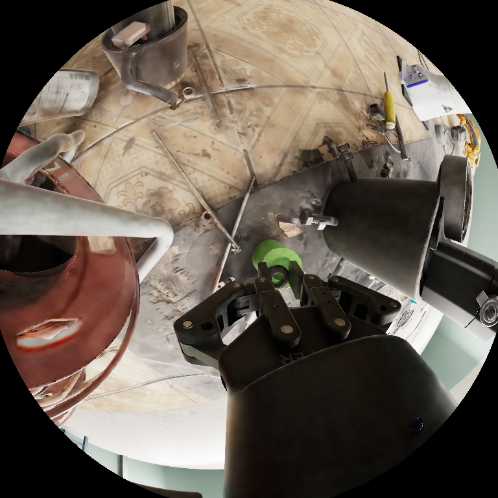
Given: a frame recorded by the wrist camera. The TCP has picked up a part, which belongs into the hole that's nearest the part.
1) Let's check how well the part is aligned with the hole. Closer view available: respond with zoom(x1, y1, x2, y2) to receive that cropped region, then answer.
zoom(230, 230, 330, 330)
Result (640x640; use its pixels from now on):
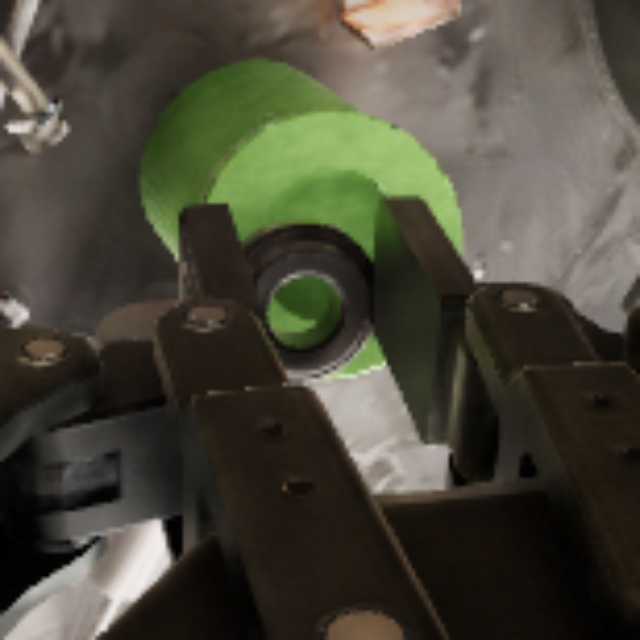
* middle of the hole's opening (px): [331, 246]
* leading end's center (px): [294, 297]
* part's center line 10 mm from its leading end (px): [305, 312]
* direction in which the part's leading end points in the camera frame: [-0.02, -0.07, 1.00]
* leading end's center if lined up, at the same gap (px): [345, 256]
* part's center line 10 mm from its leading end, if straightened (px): [302, 308]
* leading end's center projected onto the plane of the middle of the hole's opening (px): [284, 284]
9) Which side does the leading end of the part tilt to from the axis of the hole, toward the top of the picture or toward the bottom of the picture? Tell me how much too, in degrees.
up, 4°
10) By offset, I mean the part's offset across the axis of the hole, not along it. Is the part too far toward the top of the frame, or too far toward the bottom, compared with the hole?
Too far toward the bottom
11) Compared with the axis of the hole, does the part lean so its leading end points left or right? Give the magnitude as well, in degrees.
left, 3°
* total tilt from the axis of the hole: 5°
